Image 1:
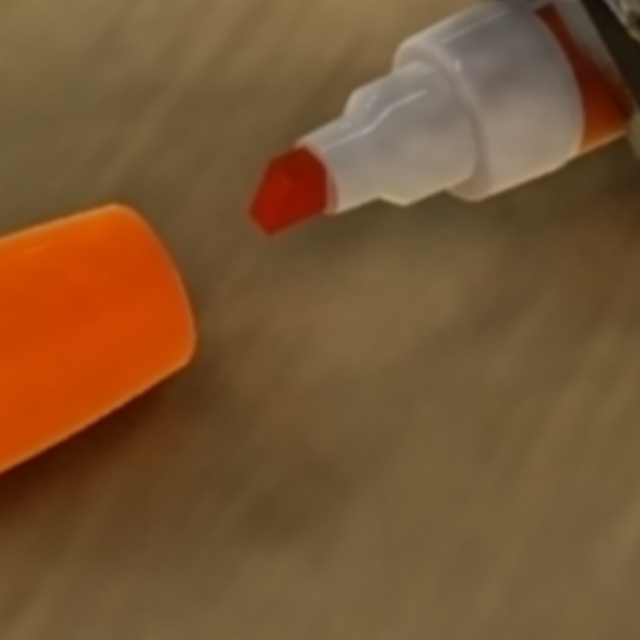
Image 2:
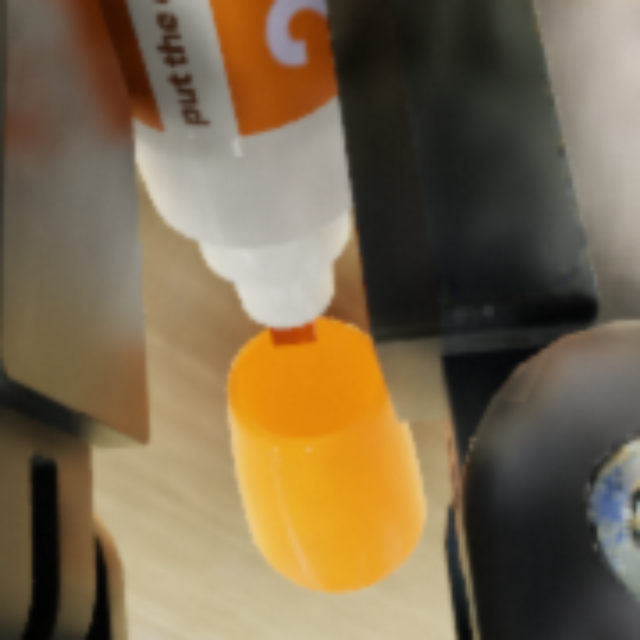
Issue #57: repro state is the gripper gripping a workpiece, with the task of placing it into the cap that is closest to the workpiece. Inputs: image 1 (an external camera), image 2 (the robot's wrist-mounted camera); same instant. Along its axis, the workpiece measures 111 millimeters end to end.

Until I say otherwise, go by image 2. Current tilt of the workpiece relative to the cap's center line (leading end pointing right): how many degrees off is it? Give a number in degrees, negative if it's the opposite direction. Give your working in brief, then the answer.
Leading end at (296, 329)
30 mm back along its center line: (235, 38)
If it were straight, that would be at (233, 34)
The difference has a component of 0.7 px right
At about 15.55 px/mm, that's 0.7 / 15.55 = 0.0 mm
Its tail end leans asin(0.0 / 30) = 0° that way
=> 0
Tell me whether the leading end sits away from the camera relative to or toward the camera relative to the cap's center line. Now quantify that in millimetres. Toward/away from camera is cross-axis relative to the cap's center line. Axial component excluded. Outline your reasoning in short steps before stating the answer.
Image 2: leading end at (296, 329), cap at (306, 378)
Image 1: leading end at (257, 212), cap at (150, 283)
Let g be the gap along the axis, d the offset away from image 2's camera, and s the offset to the right in image 2
s ≈ 0.0 mm
In image 2 it looks 4.0 mm out along the axis: 0.61 g + 0.79 d = 4.0
In image 1 it looks 10.8 mm out along the axis: 0.95 g - 0.25 d + 0.19 s = 10.8
Solving: g = 10.6 mm, d = -3.1 mm
=> Toward, 3.1 mm
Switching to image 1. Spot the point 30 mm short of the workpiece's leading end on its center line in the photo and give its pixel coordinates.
(534, 86)
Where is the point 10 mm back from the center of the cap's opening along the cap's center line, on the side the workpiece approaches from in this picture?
(251, 238)
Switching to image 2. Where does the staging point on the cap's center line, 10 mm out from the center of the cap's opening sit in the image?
(291, 307)
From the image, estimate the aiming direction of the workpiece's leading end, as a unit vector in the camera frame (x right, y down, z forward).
[0.21, 0.72, 0.66]
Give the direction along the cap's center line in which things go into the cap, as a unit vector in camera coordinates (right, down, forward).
[0.22, 0.72, 0.65]
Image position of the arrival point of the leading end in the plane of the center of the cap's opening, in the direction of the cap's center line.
(312, 405)
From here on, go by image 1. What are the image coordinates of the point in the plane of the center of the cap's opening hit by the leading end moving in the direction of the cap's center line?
(150, 260)
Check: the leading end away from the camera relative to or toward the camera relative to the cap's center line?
Toward
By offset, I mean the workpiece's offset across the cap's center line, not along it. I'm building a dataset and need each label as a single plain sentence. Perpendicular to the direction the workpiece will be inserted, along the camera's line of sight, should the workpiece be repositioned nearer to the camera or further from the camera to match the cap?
It should be repositioned further from the camera.
